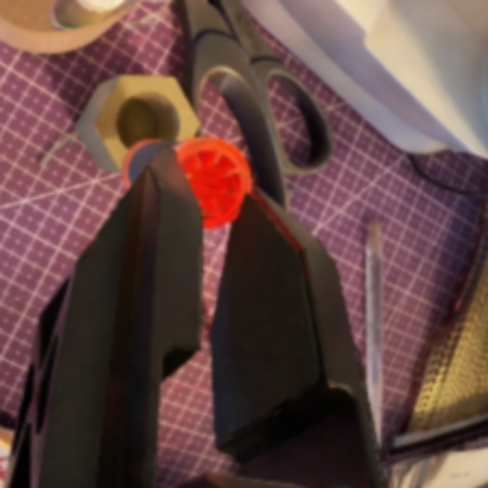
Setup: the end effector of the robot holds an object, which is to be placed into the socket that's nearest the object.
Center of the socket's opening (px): (148, 124)
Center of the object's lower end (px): (152, 170)
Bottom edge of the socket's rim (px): (148, 157)
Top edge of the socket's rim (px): (148, 91)
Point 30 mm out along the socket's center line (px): (179, 120)
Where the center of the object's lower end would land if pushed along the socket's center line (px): (132, 168)

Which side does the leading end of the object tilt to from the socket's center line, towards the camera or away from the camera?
Away

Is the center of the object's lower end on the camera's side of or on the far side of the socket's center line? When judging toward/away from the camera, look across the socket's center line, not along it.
Camera's side

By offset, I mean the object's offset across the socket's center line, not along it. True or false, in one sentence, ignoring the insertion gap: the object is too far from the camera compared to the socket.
False, it is not too far from the camera.
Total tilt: 6°
